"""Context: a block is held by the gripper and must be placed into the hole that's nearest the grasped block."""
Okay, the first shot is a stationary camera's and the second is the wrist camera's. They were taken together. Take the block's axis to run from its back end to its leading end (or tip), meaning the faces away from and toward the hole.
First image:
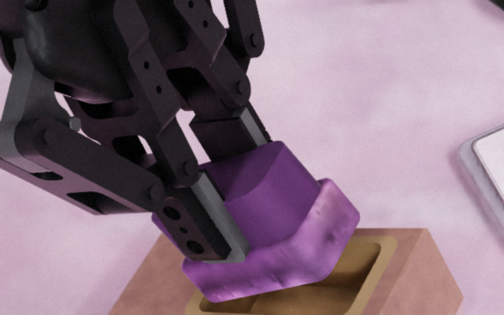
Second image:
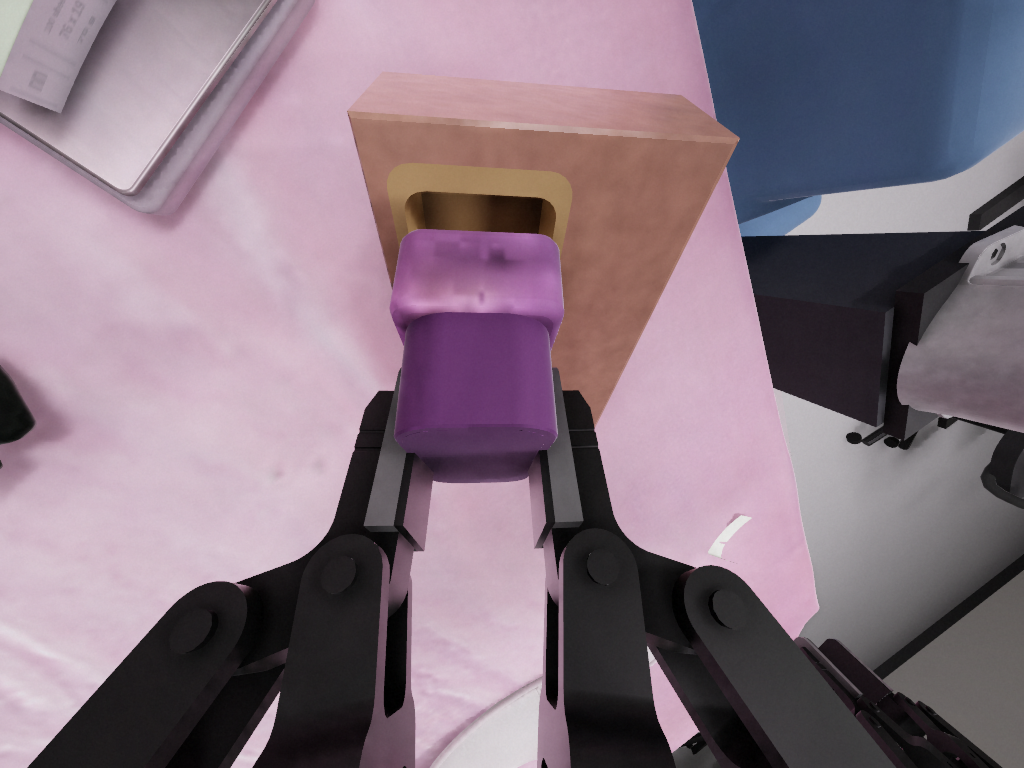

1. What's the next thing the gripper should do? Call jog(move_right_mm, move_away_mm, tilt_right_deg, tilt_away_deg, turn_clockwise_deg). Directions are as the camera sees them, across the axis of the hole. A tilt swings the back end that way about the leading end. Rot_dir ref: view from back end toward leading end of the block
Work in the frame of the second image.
jog(-0.1, 3.4, -1, -14, 0)

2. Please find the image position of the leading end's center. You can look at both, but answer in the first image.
[285, 260]

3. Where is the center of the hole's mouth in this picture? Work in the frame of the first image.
[288, 277]

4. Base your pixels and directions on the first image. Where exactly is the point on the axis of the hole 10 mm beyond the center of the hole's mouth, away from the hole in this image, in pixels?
[276, 258]

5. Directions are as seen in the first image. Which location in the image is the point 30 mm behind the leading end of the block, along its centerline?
[232, 202]

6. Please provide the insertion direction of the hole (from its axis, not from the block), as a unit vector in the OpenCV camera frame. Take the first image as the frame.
[0.43, 0.73, 0.52]

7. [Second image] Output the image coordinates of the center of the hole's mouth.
[481, 309]

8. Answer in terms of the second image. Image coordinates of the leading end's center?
[481, 320]

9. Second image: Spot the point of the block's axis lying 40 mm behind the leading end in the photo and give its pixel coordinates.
[481, 464]

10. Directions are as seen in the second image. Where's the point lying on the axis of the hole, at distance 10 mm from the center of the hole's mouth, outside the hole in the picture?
[481, 332]

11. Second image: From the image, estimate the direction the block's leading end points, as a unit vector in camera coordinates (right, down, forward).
[-0.03, -0.91, 0.41]

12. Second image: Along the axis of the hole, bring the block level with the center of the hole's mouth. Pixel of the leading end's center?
[482, 300]

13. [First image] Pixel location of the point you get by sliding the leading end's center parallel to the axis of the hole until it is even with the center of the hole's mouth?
[295, 278]

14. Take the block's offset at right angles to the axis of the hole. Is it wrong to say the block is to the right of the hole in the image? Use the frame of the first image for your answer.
No

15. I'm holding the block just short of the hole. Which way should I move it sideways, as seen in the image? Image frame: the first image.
Left.
